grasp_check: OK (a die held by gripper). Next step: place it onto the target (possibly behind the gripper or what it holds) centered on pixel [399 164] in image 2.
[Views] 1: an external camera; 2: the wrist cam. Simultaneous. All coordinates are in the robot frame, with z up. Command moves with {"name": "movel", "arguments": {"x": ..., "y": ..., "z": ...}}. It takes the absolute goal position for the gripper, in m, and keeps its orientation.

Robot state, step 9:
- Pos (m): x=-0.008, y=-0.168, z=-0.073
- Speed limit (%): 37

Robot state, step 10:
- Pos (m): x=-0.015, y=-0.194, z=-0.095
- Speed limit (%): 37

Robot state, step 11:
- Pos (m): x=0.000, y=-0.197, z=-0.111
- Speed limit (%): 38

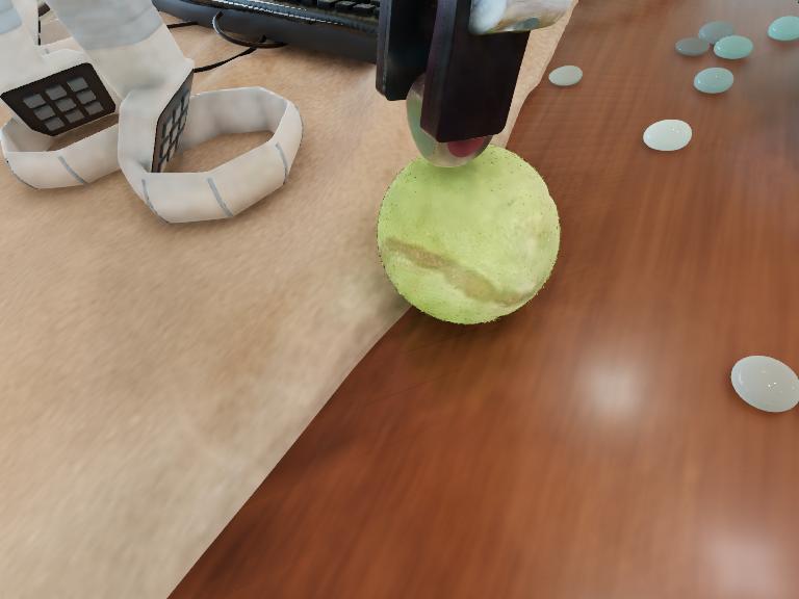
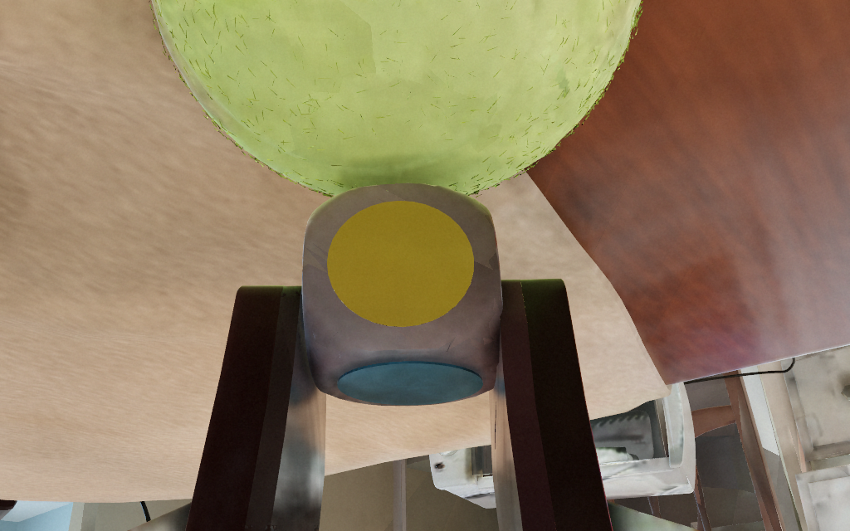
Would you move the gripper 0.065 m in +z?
{"name": "movel", "arguments": {"x": 0.000, "y": -0.197, "z": -0.046}}
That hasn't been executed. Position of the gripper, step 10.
x=-0.015, y=-0.194, z=-0.095
